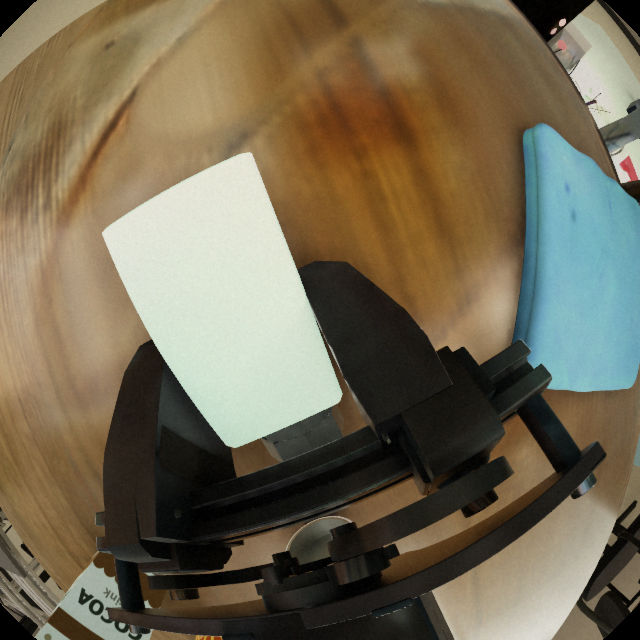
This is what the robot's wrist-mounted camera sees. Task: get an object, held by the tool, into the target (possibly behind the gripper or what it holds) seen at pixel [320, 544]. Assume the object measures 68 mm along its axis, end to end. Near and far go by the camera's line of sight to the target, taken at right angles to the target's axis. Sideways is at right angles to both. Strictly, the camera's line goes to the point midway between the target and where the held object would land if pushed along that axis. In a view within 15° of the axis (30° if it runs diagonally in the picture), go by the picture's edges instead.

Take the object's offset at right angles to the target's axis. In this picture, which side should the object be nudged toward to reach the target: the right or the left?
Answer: It should be nudged toward the left.

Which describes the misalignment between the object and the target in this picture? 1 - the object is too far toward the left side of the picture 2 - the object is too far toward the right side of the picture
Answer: 2

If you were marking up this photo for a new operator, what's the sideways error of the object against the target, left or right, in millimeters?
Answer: Right, 14.7 mm
